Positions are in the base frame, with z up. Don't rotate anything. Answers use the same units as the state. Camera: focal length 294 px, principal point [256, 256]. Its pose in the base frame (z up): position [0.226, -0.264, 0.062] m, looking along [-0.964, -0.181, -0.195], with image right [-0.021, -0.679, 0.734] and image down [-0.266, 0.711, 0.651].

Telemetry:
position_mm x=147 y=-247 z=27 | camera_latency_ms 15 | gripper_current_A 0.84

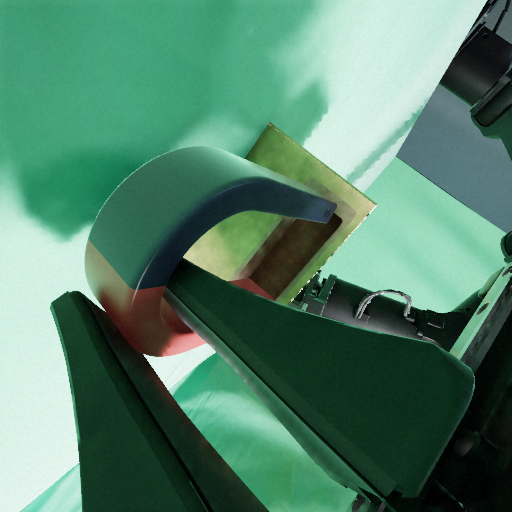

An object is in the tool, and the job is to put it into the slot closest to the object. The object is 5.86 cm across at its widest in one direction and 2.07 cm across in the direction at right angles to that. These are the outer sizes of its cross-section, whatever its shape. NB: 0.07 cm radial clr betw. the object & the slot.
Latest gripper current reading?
0.84 A
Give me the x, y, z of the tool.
x=147 y=-247 z=27
